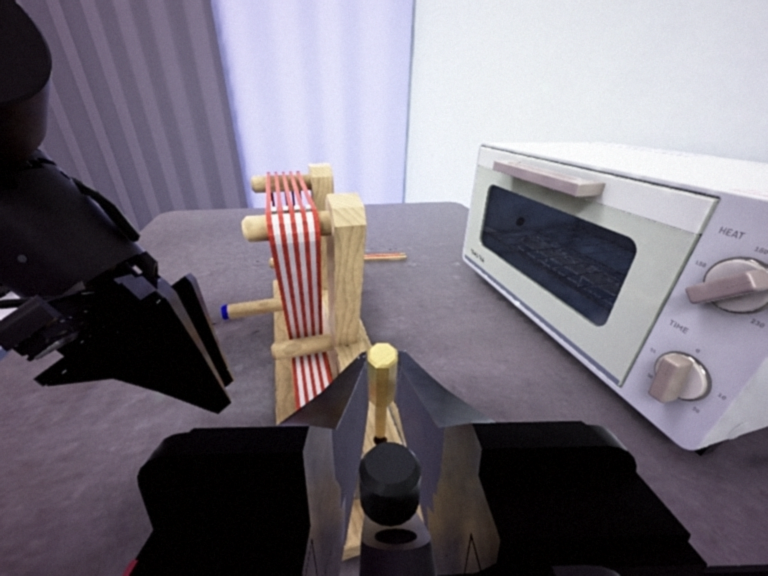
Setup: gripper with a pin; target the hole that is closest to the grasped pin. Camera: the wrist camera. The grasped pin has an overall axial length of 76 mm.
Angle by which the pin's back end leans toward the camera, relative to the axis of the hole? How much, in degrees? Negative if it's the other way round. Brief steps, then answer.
If it were straight, the pin would be seen about 37° from end-on
It's seen about 22° from end-on
Its back end leans 37 - 22 = 15° toward the camera, so its bottom points away from the camera
Final answer: 15

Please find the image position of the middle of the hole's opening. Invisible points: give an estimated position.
(380, 439)

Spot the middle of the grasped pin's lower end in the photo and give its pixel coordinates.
(380, 433)

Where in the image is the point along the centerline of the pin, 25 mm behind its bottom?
(380, 413)

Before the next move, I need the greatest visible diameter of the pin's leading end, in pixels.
11

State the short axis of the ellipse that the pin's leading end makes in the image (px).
11

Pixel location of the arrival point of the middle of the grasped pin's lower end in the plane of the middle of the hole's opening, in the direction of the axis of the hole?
(379, 439)

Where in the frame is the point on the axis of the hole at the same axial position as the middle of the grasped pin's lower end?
(380, 433)
